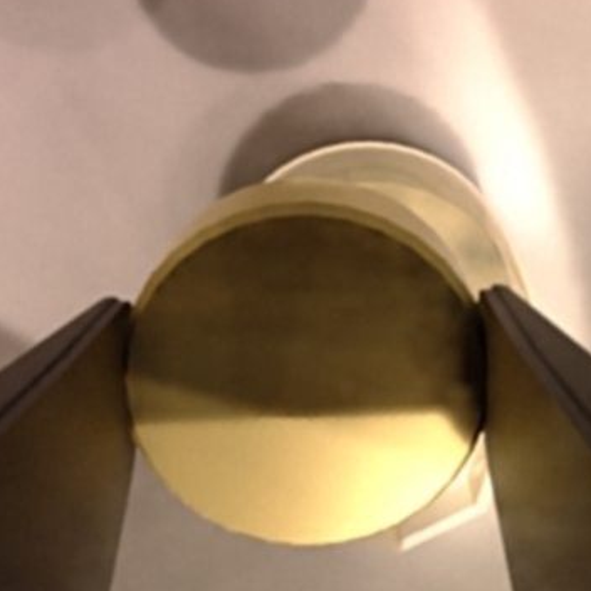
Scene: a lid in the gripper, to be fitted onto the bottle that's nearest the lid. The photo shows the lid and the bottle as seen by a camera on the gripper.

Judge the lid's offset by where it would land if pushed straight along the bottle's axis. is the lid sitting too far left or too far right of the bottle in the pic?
too far left
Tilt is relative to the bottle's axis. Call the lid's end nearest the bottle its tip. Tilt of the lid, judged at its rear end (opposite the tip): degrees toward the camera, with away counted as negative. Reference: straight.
4°
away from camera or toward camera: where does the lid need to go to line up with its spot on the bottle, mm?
away from camera, 16 mm
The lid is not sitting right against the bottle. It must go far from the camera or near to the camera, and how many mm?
Far from the camera, by 16 mm.
